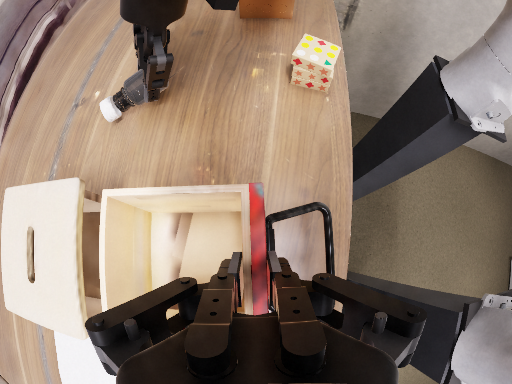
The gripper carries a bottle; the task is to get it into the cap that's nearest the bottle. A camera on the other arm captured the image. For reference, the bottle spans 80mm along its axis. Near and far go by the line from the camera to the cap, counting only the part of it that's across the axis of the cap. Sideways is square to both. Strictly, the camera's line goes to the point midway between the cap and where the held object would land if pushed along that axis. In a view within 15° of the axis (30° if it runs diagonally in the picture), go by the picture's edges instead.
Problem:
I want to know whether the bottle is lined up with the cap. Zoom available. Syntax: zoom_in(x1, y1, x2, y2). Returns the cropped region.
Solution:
zoom_in(90, 50, 190, 150)
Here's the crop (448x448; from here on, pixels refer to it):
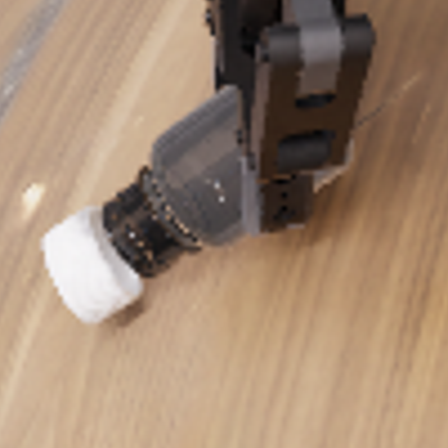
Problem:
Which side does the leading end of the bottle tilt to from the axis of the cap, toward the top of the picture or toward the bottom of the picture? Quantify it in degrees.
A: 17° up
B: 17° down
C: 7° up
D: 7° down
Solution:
D
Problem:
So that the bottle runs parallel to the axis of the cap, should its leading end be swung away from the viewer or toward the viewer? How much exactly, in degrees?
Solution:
toward, 8°
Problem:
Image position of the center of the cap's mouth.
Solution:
(115, 250)
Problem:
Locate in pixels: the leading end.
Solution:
(129, 241)
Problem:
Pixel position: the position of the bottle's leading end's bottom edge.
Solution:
(155, 279)
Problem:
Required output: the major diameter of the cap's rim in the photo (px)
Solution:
95 px
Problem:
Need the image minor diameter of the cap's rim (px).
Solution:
26 px
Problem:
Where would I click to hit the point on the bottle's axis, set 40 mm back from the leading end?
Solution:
(221, 171)
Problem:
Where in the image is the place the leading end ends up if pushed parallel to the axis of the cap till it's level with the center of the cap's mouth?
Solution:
(116, 249)
